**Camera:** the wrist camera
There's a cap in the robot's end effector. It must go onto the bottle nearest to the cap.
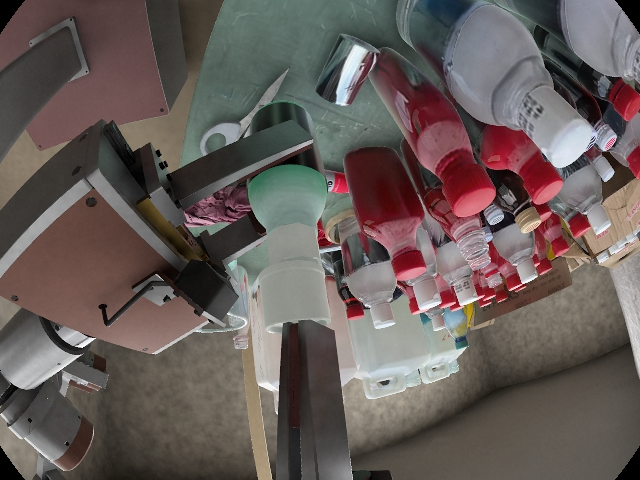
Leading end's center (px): (291, 273)
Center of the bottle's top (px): (296, 267)
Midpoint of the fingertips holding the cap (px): (309, 329)
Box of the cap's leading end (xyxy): [258, 258, 323, 285]
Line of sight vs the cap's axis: 66.5°
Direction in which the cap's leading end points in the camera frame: [-0.16, -0.85, 0.50]
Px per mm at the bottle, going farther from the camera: 0.9
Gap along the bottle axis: 2.9 mm
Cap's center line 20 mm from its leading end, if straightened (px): (296, 314)
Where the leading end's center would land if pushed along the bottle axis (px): (290, 267)
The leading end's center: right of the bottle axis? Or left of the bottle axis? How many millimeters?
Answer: Left, 2.7 mm
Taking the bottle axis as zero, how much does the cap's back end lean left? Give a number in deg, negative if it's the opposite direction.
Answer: -0.2
